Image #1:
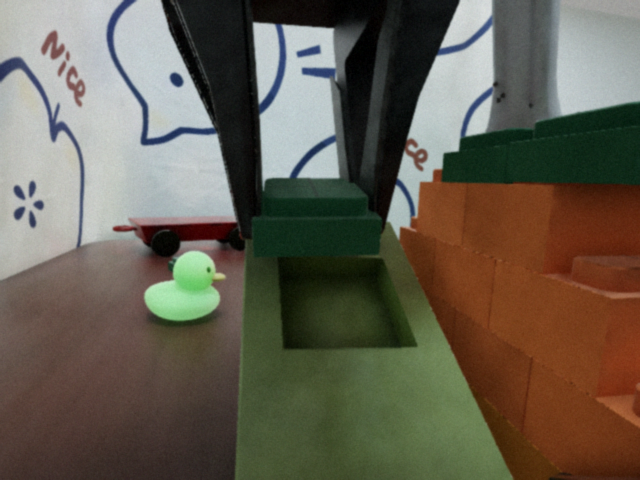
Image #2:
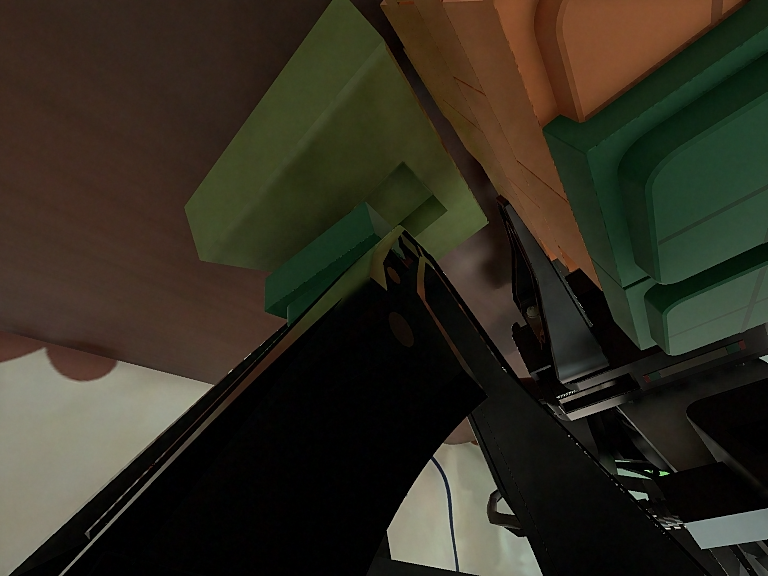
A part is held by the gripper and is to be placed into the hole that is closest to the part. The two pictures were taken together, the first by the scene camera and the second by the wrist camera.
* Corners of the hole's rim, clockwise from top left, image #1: (277, 254), (382, 258), (418, 347), (283, 349)
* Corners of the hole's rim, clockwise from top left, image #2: (305, 254), (402, 160), (447, 210), (372, 271)
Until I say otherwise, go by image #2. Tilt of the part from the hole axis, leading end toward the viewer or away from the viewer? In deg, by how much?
Away, 15°
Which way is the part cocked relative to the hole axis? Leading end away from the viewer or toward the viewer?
Away
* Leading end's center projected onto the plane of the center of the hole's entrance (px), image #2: (337, 238)
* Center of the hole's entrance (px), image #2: (383, 230)
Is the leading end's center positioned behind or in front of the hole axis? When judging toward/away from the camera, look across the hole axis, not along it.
In front
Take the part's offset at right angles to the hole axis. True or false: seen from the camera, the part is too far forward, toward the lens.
True
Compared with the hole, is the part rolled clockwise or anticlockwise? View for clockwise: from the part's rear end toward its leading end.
Clockwise
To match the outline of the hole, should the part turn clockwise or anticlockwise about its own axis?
Anticlockwise
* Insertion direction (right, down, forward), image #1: [-0.16, 0.78, 0.60]
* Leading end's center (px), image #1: (311, 235)
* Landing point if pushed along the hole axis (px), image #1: (306, 265)
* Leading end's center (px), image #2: (355, 272)
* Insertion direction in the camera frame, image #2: [-0.46, -0.82, 0.34]
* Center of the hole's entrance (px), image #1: (341, 296)
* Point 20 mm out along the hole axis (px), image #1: (356, 241)
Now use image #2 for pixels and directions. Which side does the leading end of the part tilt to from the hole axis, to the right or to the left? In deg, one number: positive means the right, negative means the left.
11
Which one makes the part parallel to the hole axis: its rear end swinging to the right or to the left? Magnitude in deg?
Right, 11°
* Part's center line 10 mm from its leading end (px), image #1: (312, 200)
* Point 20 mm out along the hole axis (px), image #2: (416, 284)
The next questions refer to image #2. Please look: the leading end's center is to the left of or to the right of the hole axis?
Left
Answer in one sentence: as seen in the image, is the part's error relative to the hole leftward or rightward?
Its error is leftward.
